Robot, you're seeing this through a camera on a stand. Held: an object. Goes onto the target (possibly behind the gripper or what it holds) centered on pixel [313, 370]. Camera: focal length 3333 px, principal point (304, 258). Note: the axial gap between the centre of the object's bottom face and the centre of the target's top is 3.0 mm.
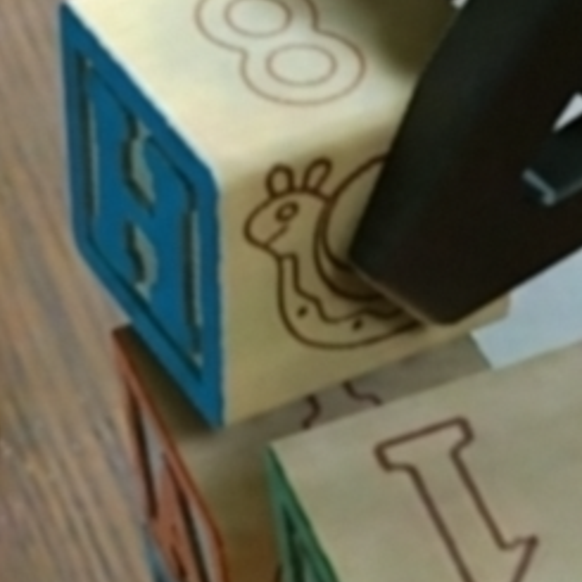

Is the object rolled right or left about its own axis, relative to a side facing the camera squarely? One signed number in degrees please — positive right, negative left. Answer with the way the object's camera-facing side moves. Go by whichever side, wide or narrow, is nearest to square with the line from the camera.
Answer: 29

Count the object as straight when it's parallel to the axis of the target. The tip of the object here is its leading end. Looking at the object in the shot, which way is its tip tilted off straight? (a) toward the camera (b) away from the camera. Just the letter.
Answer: a

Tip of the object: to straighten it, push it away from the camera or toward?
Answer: Away

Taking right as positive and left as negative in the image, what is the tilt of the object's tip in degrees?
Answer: -5°

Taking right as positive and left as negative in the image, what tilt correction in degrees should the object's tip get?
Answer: 5°

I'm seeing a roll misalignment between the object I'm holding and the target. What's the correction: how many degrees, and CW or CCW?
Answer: 8° CW

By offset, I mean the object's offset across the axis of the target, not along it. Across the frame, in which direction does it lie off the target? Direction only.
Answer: left

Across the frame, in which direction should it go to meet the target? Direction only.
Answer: right

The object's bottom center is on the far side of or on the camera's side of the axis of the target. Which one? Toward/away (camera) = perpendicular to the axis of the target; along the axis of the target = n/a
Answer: far side

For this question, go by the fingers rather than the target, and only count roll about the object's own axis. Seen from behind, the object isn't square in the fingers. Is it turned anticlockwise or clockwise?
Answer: clockwise

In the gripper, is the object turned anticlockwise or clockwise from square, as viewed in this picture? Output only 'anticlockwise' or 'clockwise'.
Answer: clockwise

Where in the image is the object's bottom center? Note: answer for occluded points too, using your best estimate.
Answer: (288, 287)

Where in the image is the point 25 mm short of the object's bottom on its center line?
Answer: (286, 72)

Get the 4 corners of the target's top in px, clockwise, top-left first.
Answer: (105, 322), (404, 220), (530, 421), (213, 535)

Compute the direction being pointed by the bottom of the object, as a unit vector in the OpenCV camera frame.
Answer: [0.00, 0.76, 0.65]

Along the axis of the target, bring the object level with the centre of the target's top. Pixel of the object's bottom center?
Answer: (291, 310)
